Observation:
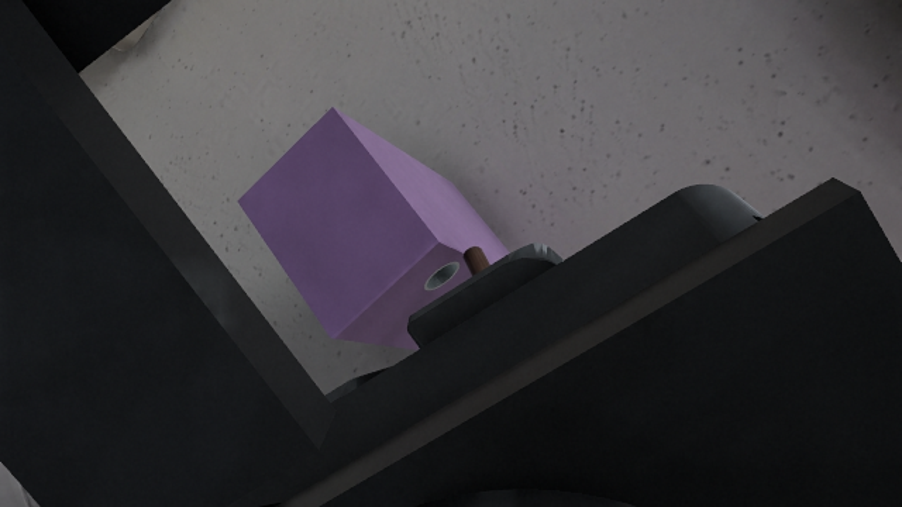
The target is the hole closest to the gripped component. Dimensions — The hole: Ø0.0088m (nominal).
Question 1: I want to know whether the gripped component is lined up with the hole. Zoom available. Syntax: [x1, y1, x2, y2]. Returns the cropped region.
[370, 150, 530, 310]
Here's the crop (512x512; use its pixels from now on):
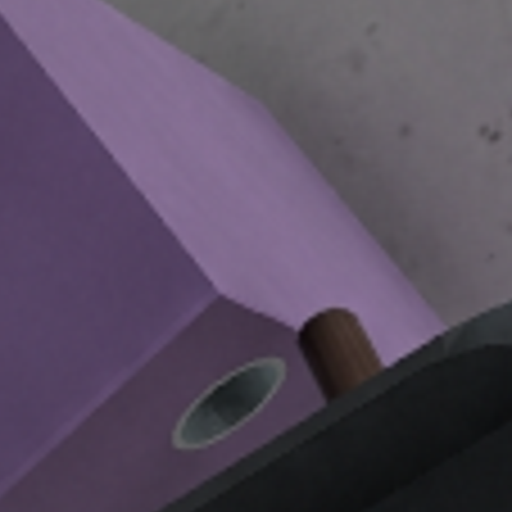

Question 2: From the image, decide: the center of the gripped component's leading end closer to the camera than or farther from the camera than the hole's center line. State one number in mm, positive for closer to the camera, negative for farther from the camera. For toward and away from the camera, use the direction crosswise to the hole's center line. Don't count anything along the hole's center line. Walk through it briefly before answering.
Leading end at (322, 322), hole at (229, 404)
Gap along the axis ≈ 2.1 mm
Pushed straight in, it lands at (306, 301)
Its miss has a component of 33.1 px closer to the camera
Scale that way ≈ 4.9 px/mm
Offset = 33.1 / 4.9 = 6.8 mm
Answer: 6.8

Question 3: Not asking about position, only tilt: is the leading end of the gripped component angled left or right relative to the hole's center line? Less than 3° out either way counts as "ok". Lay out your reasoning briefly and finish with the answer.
Leading end at (322, 322)
10 mm back along its center line: (379, 433)
If it were straight, that would be at (405, 426)
The difference has a component of 25.4 px left
At about 14.24 px/mm, that's 25.4 / 14.24 = 1.8 mm
Its rear end leans asin(1.8 / 10) = 10° that way, so its leading end points right
Answer: Right
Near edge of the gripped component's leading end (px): (314, 308)
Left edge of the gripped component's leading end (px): (293, 339)
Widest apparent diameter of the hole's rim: 117 px
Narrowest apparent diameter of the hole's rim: 41 px
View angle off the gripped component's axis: 61°
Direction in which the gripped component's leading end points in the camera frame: [-0.39, -0.78, 0.49]
